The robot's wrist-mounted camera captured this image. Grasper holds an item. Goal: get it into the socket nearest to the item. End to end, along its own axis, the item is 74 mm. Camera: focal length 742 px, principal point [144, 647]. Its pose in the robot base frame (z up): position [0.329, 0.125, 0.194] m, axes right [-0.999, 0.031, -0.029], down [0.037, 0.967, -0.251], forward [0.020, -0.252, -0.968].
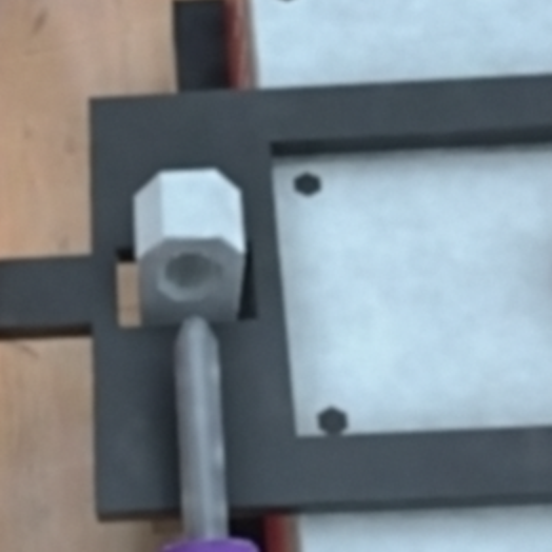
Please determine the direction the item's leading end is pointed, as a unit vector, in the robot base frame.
[0.01, -0.98, 0.21]
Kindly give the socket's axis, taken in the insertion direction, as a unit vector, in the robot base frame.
[0.00, -1.00, 0.01]
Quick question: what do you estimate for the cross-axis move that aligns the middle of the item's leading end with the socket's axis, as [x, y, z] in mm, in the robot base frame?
[0.2, 0.0, -1.6]
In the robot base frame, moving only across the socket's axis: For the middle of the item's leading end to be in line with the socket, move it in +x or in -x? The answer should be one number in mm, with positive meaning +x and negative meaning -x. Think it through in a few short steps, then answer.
Move right ≈ -0.3 mm, along [-1.00, 0.00, 0.07]
Move away from the camera ≈ 1.6 mm, along [-0.07, -0.01, -1.00]
x: -0.3 × -1.0 + 1.6 × -0.07 = 0.2 mm
Final answer: 0.2
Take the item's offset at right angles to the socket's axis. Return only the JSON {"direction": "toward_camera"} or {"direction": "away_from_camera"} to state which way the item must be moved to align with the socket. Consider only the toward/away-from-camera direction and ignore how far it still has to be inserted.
{"direction": "away_from_camera"}
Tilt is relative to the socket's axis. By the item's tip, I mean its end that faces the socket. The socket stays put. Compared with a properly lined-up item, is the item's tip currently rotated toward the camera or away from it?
The tip is rotated 11° toward the camera.
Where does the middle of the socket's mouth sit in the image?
[189, 277]
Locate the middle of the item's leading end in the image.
[194, 319]
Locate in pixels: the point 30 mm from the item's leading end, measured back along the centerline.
[204, 519]
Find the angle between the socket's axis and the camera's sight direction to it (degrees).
50°
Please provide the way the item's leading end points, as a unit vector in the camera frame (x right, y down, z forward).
[-0.05, -1.00, 0.05]
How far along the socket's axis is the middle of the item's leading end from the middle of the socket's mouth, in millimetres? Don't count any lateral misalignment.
8.9 mm
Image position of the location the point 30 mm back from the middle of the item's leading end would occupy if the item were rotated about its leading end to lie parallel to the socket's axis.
[204, 505]
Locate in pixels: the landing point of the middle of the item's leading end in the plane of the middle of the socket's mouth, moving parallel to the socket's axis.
[191, 269]
